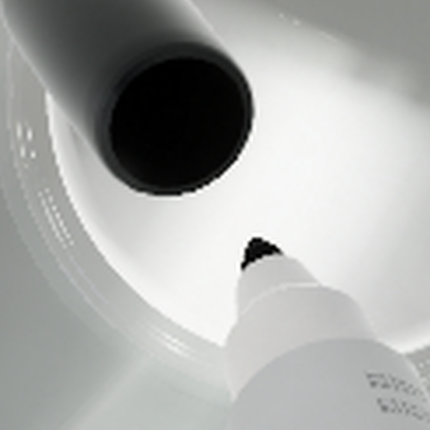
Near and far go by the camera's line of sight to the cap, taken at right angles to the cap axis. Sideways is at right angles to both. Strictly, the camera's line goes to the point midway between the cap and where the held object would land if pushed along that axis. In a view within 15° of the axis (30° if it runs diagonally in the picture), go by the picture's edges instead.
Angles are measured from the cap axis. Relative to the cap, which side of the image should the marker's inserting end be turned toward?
Left
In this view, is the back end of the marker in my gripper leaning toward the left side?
Yes
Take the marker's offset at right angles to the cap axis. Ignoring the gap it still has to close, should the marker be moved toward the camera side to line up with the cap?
Yes
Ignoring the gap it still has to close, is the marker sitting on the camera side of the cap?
No
